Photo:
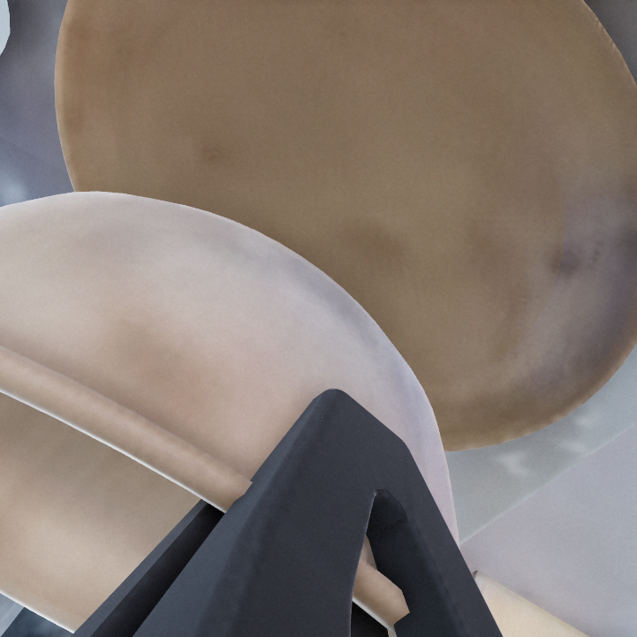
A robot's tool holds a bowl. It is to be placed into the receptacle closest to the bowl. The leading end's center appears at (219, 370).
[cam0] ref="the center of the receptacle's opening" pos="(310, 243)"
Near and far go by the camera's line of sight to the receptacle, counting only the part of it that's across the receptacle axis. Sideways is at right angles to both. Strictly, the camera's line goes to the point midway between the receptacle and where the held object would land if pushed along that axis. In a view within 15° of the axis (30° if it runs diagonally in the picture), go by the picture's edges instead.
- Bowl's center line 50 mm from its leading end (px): (105, 557)
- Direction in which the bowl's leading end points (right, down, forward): [0.37, -0.71, 0.61]
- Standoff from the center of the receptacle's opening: 19.1 mm
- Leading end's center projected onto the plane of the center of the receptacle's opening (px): (256, 321)
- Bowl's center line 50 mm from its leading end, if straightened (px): (85, 544)
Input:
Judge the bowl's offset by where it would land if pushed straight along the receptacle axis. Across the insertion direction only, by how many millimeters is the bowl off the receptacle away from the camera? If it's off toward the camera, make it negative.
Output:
+34.6 mm
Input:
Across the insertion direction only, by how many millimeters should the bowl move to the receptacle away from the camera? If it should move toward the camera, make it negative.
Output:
-34.6 mm
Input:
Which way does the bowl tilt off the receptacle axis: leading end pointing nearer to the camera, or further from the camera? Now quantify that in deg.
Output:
Nearer, 1°
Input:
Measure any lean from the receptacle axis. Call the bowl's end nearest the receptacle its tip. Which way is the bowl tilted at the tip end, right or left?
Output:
Left
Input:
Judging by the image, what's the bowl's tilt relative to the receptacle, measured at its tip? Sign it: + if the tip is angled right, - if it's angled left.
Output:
-5°
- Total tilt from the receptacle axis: 6°
